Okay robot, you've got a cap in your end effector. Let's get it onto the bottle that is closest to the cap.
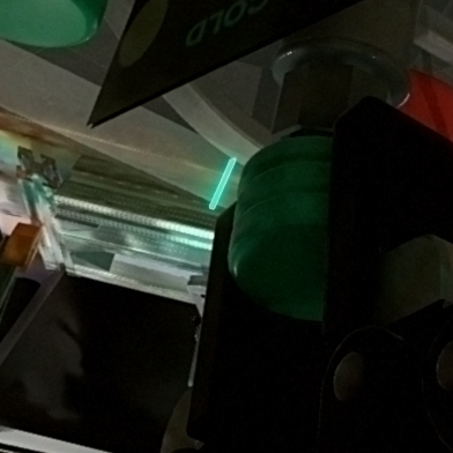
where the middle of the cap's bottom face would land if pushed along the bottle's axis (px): [330, 128]
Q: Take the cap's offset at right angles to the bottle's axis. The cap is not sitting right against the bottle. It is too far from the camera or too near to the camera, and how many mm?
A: Too near to the camera, by 9.4 mm.
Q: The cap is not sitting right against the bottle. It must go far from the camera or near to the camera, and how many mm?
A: Far from the camera, by 9.4 mm.
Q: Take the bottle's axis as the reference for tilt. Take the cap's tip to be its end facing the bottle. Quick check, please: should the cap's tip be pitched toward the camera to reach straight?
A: Yes
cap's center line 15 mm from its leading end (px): [313, 274]
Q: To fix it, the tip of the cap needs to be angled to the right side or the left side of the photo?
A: It needs to be angled to the right side.
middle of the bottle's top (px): [327, 150]
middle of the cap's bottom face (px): [319, 187]
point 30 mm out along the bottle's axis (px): [295, 335]
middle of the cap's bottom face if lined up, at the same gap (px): [317, 207]
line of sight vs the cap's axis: 53.4°
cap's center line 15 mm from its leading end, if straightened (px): [302, 285]
